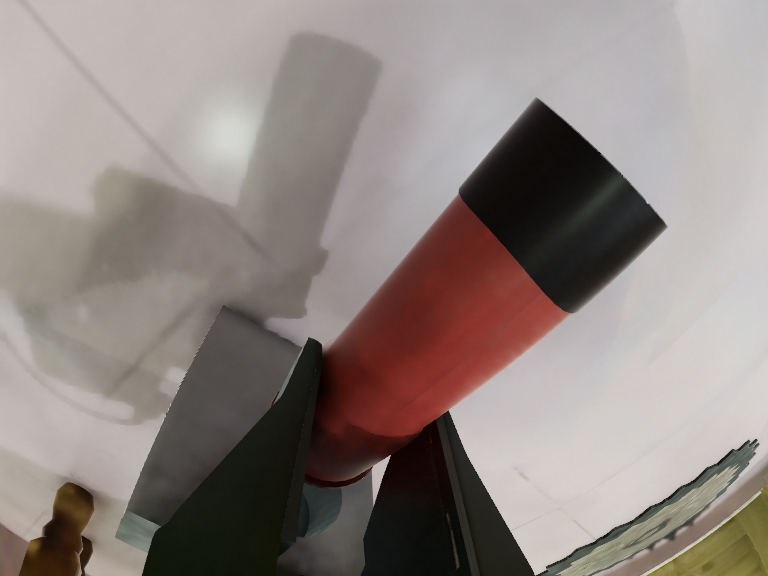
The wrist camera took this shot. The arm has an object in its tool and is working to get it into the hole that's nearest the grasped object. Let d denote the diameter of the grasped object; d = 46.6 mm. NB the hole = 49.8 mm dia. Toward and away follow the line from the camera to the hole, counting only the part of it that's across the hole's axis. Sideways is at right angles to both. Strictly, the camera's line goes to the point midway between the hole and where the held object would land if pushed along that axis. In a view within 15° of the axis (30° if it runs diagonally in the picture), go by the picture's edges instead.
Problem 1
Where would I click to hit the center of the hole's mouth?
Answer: (290,479)
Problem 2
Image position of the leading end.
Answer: (324,431)
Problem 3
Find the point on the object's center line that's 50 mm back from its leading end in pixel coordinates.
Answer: (391,372)
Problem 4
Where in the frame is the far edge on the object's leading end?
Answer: (359,400)
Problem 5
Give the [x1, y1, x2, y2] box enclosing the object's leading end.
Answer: [266, 378, 377, 489]
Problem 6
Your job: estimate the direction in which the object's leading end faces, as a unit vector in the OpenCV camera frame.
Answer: [-0.50, 0.62, 0.60]
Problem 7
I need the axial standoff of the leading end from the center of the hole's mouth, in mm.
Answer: 22.1 mm
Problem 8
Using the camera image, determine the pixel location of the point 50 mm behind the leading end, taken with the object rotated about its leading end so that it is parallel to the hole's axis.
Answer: (408,350)
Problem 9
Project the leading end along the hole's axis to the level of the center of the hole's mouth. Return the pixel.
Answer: (296,457)
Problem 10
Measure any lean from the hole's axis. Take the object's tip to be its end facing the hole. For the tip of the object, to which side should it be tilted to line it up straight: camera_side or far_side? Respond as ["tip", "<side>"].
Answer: ["tip", "camera_side"]
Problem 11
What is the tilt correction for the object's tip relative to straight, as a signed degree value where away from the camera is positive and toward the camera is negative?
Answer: -17°
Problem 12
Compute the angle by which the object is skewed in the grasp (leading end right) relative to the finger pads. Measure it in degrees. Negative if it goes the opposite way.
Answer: +1
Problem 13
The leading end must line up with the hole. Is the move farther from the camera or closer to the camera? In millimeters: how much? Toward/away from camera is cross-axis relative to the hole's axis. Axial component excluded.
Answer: closer, 11.1 mm
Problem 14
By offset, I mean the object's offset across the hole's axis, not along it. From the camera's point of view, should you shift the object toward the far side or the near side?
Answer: The near side
